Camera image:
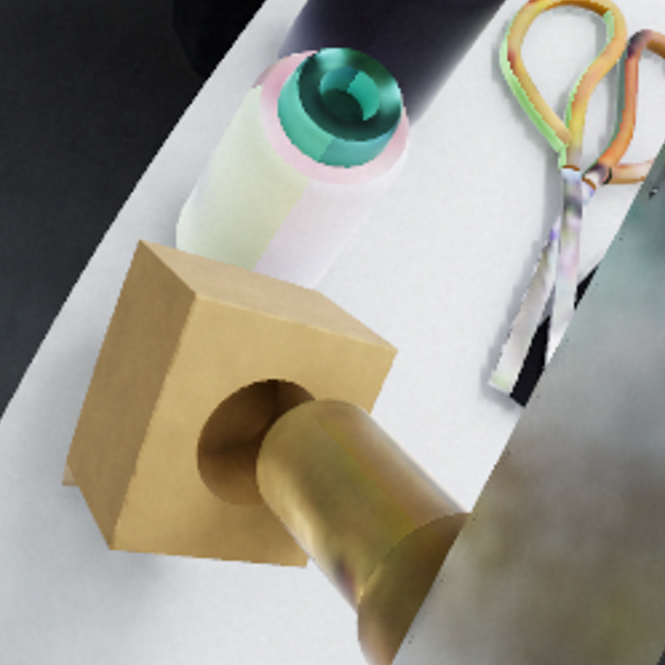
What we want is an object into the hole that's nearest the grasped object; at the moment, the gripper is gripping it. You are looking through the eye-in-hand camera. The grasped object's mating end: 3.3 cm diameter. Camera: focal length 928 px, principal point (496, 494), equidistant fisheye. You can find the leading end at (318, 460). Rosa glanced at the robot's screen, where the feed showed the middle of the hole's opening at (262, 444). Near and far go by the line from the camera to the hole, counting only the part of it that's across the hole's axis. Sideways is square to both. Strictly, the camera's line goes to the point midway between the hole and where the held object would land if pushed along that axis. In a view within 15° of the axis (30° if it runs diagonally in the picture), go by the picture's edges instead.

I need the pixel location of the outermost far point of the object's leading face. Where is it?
(356, 501)

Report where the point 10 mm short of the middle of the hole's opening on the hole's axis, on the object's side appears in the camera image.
(278, 463)

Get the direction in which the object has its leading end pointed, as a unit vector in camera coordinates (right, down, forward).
[-0.48, -0.40, 0.78]

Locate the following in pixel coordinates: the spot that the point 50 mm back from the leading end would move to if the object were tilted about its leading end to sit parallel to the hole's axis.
(428, 571)

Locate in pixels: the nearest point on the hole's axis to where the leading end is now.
(277, 461)

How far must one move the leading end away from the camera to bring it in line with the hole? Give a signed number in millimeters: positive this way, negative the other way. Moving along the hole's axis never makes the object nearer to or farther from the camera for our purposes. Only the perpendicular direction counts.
-8

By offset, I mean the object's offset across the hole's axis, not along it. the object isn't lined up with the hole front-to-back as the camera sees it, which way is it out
back, away from the camera

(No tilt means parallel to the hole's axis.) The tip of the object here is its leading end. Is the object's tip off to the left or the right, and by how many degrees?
The right, 2°

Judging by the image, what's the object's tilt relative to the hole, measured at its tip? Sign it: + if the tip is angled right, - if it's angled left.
2°

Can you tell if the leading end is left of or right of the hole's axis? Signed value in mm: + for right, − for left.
+8

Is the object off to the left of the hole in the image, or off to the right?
It's off to the right.

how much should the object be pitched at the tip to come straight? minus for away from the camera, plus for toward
+11°
